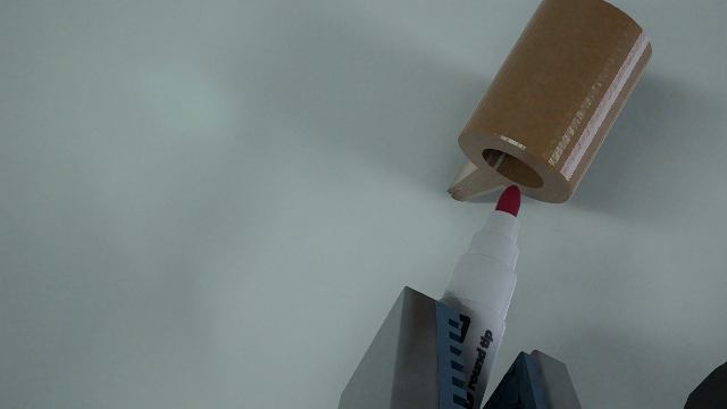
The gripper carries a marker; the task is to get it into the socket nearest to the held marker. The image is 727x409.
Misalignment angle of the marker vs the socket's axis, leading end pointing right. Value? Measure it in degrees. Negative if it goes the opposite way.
-10
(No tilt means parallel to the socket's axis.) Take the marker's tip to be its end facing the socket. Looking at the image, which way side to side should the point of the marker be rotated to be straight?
Right
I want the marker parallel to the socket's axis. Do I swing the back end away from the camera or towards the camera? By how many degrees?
away, 14°
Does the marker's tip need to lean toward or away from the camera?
It needs to lean toward the camera.
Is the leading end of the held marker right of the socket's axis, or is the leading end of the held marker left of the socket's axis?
right
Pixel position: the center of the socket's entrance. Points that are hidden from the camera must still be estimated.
(512, 168)
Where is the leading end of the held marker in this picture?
(515, 186)
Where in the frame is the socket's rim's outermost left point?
(482, 151)
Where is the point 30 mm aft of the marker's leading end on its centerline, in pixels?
(465, 331)
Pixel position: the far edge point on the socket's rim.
(507, 178)
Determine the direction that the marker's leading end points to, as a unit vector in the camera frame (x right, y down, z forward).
[0.37, -0.83, 0.43]
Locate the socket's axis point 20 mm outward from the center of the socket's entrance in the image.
(458, 258)
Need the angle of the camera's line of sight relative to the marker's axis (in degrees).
59°
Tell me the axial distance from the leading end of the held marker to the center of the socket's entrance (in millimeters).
2.8 mm
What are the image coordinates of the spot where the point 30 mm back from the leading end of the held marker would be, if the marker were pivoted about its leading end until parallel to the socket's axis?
(432, 324)
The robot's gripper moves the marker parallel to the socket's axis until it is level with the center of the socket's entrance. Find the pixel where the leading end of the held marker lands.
(522, 174)
